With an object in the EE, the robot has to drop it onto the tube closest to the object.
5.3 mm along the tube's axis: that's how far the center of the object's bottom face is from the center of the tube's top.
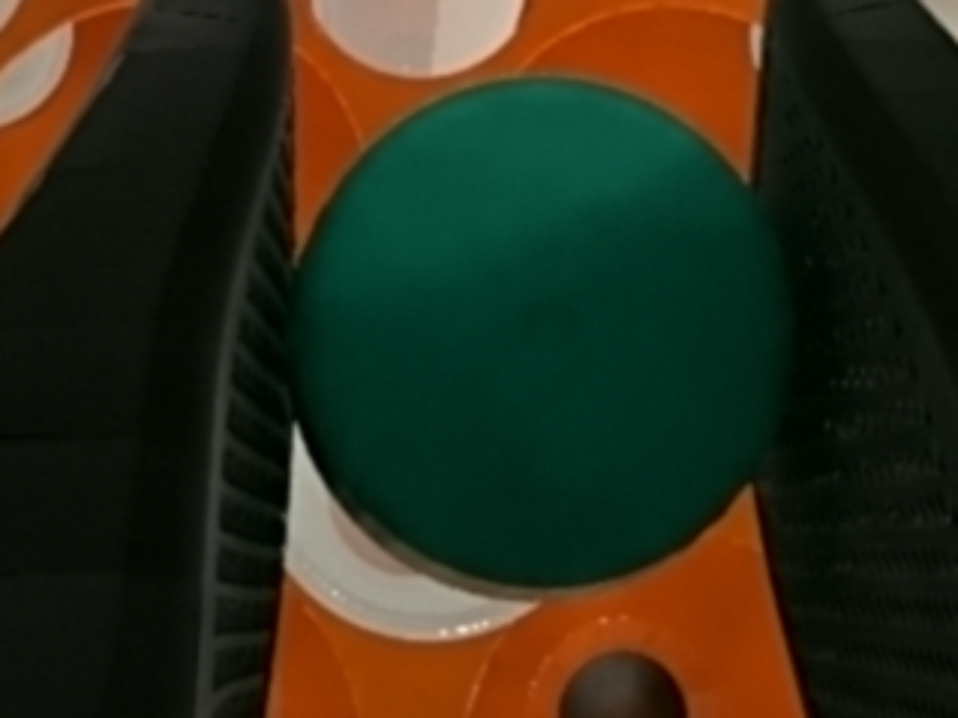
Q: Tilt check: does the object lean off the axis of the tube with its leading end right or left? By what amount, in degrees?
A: Right, 0.3°

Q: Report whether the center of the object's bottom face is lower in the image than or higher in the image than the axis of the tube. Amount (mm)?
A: Higher, 4.2 mm

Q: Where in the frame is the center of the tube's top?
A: [431, 444]

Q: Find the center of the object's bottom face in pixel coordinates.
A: [531, 341]

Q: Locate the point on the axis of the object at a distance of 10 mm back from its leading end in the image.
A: [544, 325]

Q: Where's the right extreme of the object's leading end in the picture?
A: [778, 341]

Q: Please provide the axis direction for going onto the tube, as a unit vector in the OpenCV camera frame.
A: [-0.03, 0.29, 0.96]

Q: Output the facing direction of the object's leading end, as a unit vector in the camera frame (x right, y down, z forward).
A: [-0.02, 0.29, 0.96]

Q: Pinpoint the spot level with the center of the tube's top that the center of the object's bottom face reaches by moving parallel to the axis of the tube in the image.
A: [525, 348]

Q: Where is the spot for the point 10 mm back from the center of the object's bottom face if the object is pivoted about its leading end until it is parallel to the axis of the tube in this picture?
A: [545, 325]
